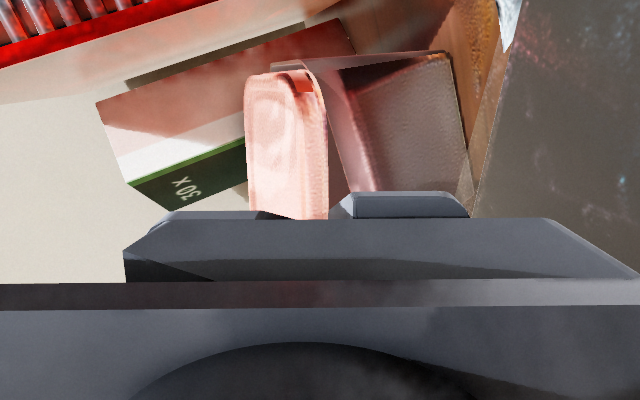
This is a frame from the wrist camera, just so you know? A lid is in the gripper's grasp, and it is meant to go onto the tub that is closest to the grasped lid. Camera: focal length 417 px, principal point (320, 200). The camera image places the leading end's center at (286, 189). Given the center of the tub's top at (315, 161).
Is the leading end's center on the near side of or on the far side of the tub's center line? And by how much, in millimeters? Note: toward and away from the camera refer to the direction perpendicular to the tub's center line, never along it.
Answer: Unclear from this view: somewhere between 12.0 mm to the near side and 0.0 mm. I'd look again from closer, or from another side.
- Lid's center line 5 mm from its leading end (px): (276, 190)
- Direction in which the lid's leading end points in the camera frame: [0.94, -0.10, 0.32]
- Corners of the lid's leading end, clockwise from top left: (257, 74), (327, 67), (329, 355), (266, 251)

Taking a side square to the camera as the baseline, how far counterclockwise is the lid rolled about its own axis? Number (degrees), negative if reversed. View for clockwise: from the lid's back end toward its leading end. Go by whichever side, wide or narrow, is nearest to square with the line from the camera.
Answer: -15

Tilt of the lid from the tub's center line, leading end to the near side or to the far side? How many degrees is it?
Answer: Far side, 10°
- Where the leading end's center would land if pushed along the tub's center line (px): (323, 175)
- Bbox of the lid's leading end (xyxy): [257, 67, 329, 355]

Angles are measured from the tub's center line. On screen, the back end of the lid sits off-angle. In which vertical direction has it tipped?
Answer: Up
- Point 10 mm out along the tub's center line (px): (296, 168)

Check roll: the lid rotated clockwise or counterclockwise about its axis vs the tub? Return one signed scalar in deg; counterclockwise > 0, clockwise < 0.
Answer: +1
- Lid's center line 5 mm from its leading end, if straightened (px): (276, 193)
